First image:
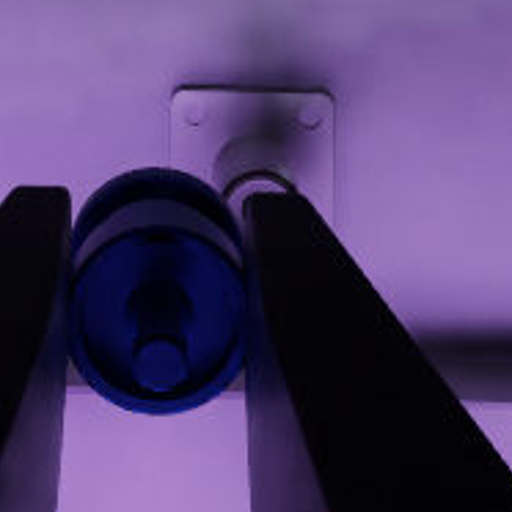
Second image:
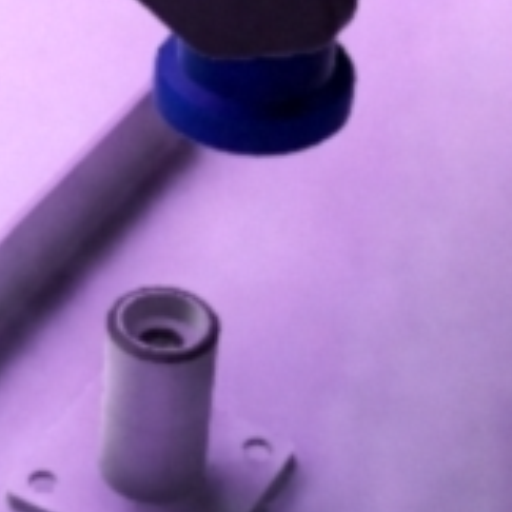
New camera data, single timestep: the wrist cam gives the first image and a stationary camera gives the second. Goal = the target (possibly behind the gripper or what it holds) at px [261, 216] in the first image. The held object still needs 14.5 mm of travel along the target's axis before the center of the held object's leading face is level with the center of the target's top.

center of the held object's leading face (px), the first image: [156, 251]
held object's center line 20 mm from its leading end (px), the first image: [160, 351]
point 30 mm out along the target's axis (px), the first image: [289, 347]
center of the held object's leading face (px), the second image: [251, 101]
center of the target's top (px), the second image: [162, 319]
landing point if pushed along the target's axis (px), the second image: [234, 256]
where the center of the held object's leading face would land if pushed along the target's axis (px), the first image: [159, 200]

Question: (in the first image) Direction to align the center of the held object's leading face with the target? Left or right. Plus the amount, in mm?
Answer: right, 9 mm

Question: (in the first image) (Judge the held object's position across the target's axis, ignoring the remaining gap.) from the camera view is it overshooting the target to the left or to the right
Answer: to the left

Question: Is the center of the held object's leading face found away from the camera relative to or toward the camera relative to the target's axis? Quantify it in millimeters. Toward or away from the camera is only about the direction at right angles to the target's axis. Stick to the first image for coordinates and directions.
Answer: toward, 2 mm

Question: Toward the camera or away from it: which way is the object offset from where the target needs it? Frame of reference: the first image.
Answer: Toward

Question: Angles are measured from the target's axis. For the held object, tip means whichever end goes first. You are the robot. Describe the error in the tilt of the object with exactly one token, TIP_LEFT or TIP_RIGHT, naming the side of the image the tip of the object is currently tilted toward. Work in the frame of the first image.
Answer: TIP_LEFT

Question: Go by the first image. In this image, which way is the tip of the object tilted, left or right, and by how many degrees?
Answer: Left, 1.8 degrees

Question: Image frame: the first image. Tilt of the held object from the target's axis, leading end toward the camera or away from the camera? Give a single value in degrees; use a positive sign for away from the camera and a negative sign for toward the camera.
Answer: 0.1

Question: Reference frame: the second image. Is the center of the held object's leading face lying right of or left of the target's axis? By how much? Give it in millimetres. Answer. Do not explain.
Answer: right, 5 mm
